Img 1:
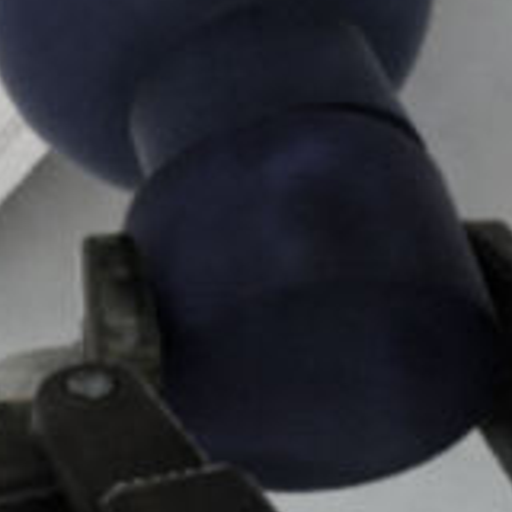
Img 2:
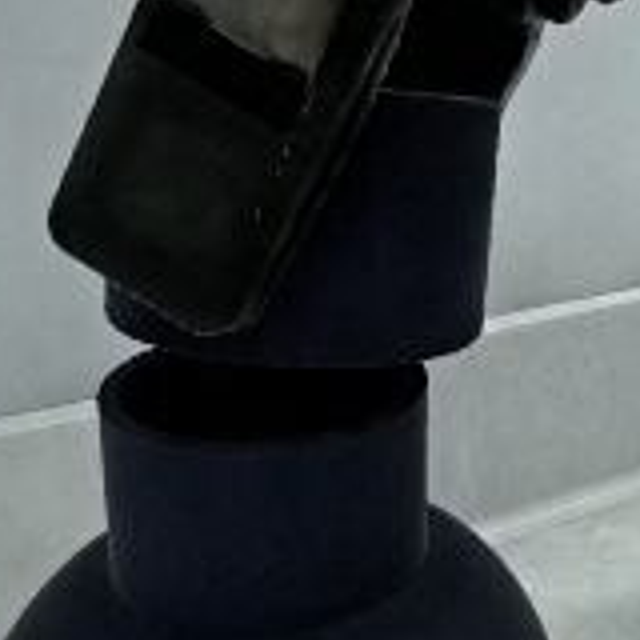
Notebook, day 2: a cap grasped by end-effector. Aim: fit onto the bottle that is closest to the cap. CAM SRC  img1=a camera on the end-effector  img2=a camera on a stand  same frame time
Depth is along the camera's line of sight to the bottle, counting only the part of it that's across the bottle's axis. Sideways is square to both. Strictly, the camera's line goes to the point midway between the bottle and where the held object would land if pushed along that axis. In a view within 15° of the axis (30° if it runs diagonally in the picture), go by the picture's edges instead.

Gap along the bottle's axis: 5.7 mm
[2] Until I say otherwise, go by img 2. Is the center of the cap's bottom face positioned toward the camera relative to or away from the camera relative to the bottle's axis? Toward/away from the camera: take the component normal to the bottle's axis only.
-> Away
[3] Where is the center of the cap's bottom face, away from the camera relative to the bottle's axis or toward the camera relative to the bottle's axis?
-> Away
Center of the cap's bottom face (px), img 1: x=281, y=227
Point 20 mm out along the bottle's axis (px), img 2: x=260, y=208
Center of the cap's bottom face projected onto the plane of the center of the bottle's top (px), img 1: x=268, y=197
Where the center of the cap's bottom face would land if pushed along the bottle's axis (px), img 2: x=300, y=368
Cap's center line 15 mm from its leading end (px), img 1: x=301, y=315
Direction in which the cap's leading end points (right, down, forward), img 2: [-0.09, 0.99, 0.13]
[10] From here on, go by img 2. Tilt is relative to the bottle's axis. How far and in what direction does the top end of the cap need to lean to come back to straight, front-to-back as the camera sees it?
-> 7° toward the camera
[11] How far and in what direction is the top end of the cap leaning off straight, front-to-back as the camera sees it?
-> 7° away from the camera
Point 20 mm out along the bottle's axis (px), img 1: x=347, y=317
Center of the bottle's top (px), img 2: x=267, y=379
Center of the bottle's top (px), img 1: x=296, y=203
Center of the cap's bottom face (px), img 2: x=299, y=322
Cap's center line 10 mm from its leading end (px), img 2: x=304, y=237
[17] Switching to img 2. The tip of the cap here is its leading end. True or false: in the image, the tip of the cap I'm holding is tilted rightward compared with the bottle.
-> False
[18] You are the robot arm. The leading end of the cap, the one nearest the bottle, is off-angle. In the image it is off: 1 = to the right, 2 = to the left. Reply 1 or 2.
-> 2
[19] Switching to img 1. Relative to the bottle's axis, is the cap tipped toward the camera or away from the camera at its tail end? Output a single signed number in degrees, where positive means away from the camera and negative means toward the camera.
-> -4
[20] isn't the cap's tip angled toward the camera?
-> no
